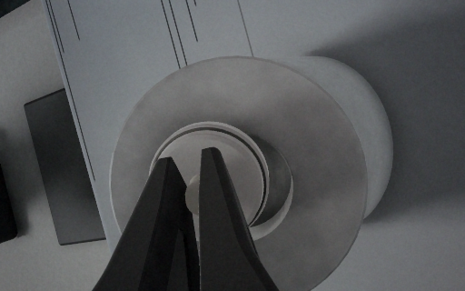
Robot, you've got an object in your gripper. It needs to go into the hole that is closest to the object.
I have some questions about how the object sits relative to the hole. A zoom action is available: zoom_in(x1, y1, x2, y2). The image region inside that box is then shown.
zoom_in(90, 31, 350, 291)
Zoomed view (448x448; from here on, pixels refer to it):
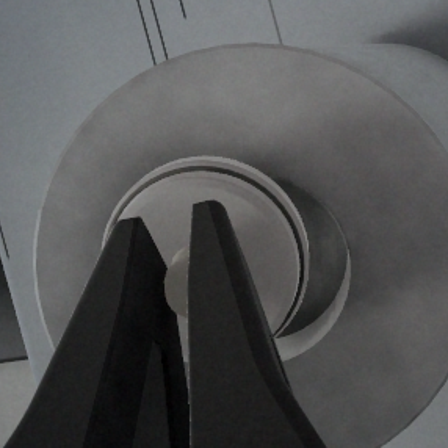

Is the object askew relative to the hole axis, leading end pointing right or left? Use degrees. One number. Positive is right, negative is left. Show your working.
Leading end at (207, 255)
20 mm back along its center line: (190, 295)
If it were straight, that would be at (189, 285)
The difference has a component of 1.2 px right
At about 7.94 px/mm, that's 1.2 / 7.94 = 0.2 mm
Its rear end leans asin(0.2 / 20) = 1° that way, so its leading end points left
Answer: -1

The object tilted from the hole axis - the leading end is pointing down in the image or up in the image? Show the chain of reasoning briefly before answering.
Leading end at (207, 255)
20 mm back along its center line: (190, 295)
If it were straight, that would be at (189, 285)
The difference has a component of 9.8 px down in the image
At about 7.83 px/mm, that's 9.8 / 7.83 = 1.3 mm
Its rear end leans asin(1.3 / 20) = 4° that way, so its leading end points up in the image
Answer: Up

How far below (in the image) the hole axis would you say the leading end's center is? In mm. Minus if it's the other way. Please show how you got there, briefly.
Leading end at (207, 255), hole at (251, 270)
Gap along the axis ≈ 7.1 mm
Pushed straight in, it lands at (213, 246)
Its miss has a component of 23.3 px up in the image
Scale that way ≈ 6.38 px/mm
Offset = 23.3 / 6.38 = 3.7 mm
Answer: -3.7

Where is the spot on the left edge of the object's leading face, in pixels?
(108, 254)

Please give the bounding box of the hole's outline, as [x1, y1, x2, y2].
[154, 172, 350, 365]

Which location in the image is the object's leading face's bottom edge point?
(209, 351)

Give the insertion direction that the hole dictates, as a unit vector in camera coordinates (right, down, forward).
[0.08, -0.13, 0.99]

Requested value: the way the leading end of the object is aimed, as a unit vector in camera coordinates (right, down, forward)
[0.07, -0.19, 0.98]

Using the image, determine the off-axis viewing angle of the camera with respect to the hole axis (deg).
12 deg

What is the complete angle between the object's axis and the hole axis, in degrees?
4 deg
